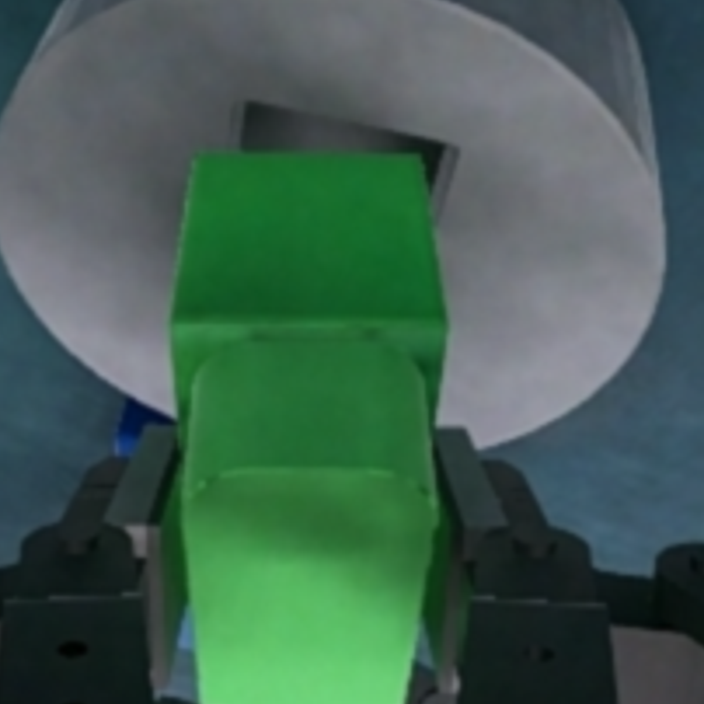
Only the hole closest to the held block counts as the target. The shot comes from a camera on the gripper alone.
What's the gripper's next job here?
Swing the held block's tail end 7.6° to the left and 9.9° further from the camera, pivoting on its leading end. Twist it 7.8° clockwise, as seen from its tail end. Move the held block 1.6 mm further from the camera. Then slide it straight in.
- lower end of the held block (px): (304, 323)
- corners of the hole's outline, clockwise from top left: (231, 97), (464, 145), (378, 405), (201, 368)
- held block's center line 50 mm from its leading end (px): (305, 586)
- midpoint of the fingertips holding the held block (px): (305, 506)
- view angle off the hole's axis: 47.8°
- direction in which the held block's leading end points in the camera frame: [0.03, -0.64, 0.77]
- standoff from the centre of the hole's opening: 12.7 mm
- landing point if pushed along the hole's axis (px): (316, 265)
